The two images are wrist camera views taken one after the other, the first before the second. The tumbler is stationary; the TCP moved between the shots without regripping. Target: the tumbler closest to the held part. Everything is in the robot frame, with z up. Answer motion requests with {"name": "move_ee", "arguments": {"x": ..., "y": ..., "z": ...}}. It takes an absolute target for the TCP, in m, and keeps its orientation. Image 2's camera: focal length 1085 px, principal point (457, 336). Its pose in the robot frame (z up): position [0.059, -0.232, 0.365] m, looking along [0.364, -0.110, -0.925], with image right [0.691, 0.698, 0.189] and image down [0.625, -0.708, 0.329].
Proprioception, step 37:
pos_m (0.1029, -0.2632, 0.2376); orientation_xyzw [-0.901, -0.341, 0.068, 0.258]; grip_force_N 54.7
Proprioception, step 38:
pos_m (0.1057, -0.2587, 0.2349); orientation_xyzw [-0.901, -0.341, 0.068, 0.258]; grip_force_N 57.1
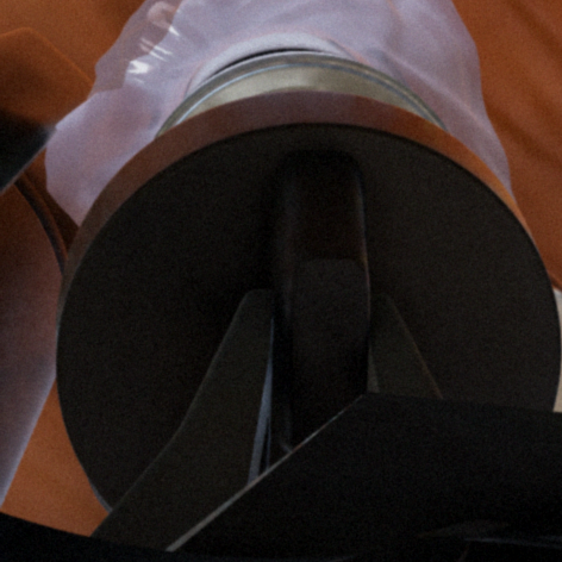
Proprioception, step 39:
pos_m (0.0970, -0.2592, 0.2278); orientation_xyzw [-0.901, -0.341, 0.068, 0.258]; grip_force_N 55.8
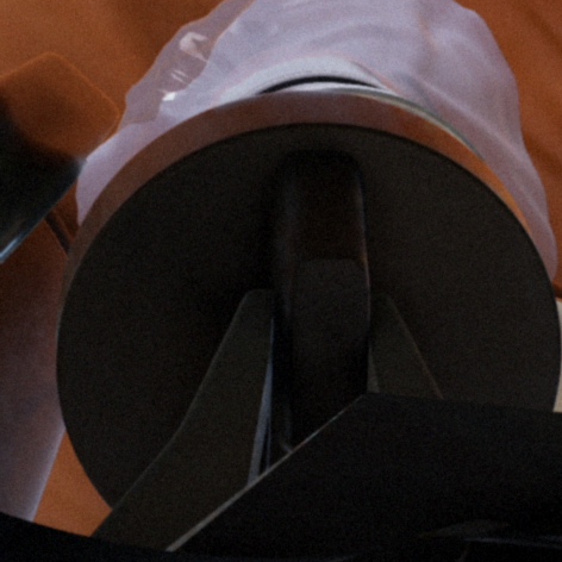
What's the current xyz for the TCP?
(0.0970, -0.2592, 0.2278)
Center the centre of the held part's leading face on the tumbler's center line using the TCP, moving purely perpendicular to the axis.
{"name": "move_ee", "arguments": {"x": 0.1063, "y": -0.2546, "z": 0.2278}}
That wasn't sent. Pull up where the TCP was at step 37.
(0.1029, -0.2632, 0.2376)
